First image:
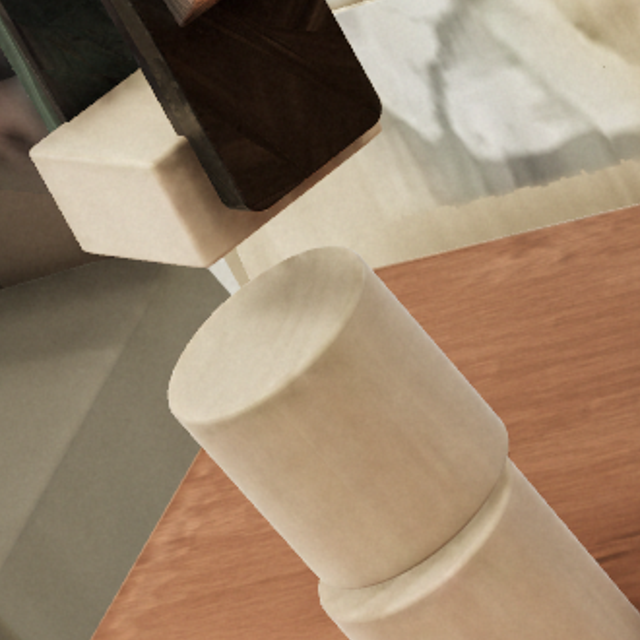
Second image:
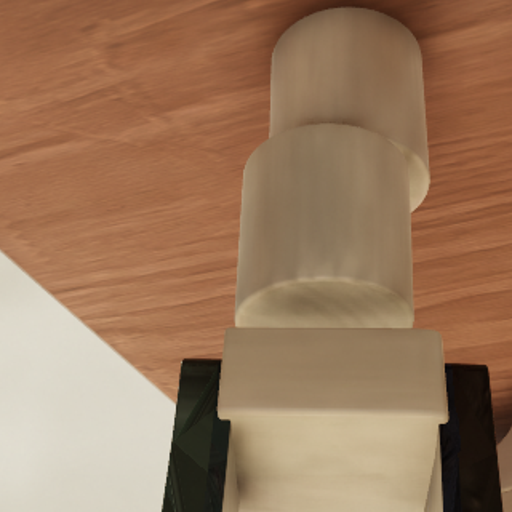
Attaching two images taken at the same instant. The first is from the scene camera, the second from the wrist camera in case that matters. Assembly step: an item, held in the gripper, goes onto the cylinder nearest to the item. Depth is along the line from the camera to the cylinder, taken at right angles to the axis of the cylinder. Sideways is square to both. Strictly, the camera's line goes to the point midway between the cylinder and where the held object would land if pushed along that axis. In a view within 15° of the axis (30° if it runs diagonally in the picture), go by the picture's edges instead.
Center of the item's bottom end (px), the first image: (235, 191)
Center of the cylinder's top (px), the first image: (263, 330)
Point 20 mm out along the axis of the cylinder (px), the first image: (160, 213)
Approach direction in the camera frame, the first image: [0.59, 0.68, 0.44]
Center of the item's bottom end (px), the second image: (334, 390)
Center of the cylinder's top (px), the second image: (323, 325)
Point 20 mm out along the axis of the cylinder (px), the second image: (322, 441)
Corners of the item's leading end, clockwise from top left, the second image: (224, 324), (445, 325), (429, 448), (239, 446)
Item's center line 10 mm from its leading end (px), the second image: (333, 447)
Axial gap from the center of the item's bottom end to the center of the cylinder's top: 15.3 mm
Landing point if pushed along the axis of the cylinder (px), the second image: (334, 300)
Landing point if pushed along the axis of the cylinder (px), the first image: (313, 281)

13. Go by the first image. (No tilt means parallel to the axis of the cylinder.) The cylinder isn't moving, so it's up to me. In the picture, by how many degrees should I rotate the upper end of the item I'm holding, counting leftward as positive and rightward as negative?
11°

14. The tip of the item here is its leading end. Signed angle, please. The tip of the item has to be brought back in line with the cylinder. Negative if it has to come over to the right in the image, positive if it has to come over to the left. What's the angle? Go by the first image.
-11°

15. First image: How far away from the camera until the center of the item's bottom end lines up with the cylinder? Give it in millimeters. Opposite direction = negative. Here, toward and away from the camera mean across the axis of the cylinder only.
-1.1

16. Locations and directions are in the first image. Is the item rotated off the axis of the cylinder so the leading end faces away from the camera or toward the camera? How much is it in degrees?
Toward, 4°

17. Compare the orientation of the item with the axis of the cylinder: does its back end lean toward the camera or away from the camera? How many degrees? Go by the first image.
Away, 4°

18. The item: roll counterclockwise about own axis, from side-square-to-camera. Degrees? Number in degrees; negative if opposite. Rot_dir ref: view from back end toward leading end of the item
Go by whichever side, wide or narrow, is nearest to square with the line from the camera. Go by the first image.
24
